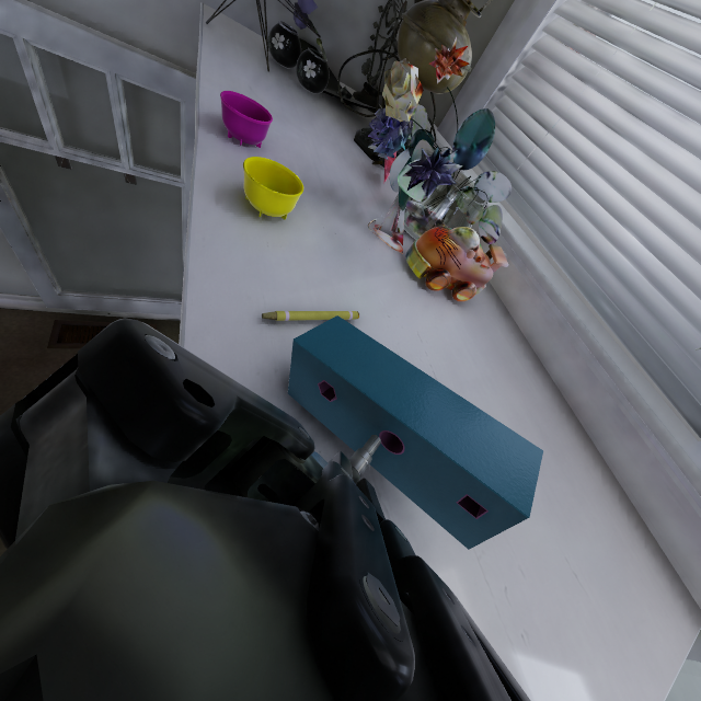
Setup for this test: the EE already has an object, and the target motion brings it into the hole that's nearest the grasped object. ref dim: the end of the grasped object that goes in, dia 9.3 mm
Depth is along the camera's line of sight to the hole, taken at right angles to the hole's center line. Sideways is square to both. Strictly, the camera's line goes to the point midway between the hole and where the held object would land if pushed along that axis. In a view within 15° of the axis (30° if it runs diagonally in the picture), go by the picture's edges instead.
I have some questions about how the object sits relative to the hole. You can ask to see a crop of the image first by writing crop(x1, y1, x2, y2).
crop(330, 380, 440, 490)
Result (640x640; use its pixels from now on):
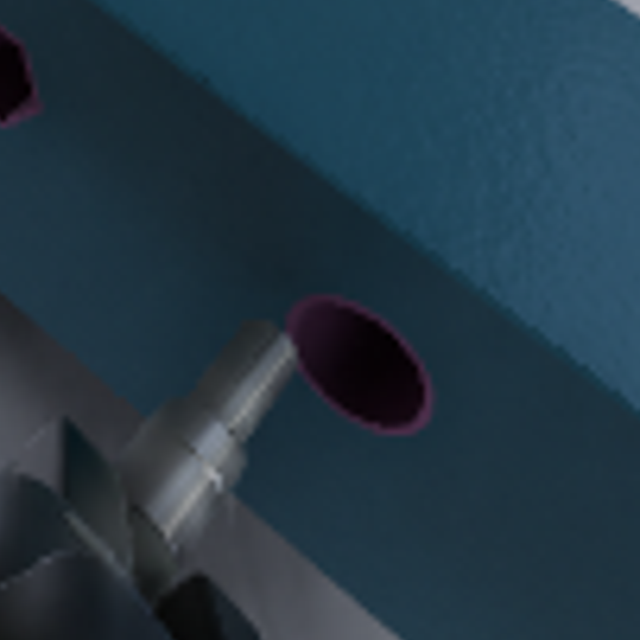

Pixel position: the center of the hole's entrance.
[357, 365]

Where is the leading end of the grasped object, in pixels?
[272, 342]

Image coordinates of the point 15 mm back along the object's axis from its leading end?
[178, 470]

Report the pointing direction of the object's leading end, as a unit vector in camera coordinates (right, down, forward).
[0.59, -0.51, 0.63]

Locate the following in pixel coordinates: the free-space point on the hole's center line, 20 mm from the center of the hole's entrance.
[236, 521]

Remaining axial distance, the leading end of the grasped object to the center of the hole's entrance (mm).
6 mm

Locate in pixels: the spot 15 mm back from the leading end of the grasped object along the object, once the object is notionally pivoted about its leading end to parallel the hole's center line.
[175, 458]

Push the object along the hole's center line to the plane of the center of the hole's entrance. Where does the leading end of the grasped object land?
[306, 301]

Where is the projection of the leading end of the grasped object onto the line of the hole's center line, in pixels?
[324, 408]

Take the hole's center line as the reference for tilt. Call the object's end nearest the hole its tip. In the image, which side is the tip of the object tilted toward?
Left

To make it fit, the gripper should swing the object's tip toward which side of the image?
Right

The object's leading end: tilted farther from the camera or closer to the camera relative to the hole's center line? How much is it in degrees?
closer, 4 deg

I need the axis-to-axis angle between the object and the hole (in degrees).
5 deg
